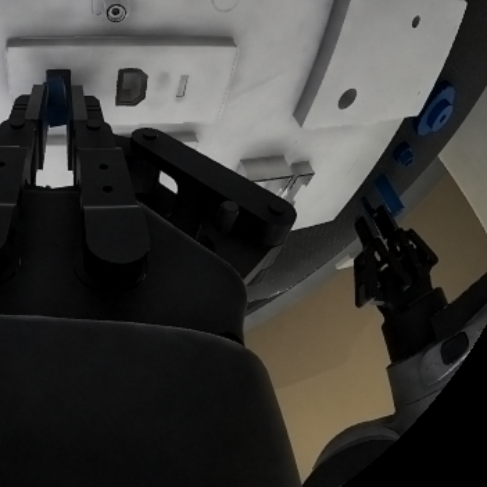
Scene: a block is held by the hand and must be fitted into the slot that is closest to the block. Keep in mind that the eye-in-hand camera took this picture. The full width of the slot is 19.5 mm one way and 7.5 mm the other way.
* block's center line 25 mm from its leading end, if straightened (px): x=56, y=127
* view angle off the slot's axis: 36°
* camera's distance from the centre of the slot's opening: 17.5 cm

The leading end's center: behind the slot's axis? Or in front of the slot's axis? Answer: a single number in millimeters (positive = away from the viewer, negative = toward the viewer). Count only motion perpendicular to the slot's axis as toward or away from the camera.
0.1
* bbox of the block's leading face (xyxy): [47, 75, 68, 111]

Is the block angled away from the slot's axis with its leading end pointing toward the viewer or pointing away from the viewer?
away

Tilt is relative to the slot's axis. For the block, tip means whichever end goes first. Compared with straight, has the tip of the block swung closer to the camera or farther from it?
farther
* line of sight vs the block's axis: 22°
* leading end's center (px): x=58, y=93
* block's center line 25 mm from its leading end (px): x=57, y=115
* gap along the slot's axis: 3.2 mm
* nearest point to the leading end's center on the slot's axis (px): x=58, y=93

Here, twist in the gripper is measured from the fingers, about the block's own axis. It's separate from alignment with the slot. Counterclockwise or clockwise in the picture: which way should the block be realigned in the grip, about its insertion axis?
clockwise

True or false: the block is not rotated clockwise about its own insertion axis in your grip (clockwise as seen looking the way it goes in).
True
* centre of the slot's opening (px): x=59, y=89

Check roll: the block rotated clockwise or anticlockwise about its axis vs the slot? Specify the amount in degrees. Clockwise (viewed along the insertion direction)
anticlockwise, 11°

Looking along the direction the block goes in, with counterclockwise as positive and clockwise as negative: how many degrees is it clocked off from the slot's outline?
11°
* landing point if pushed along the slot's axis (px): x=58, y=89
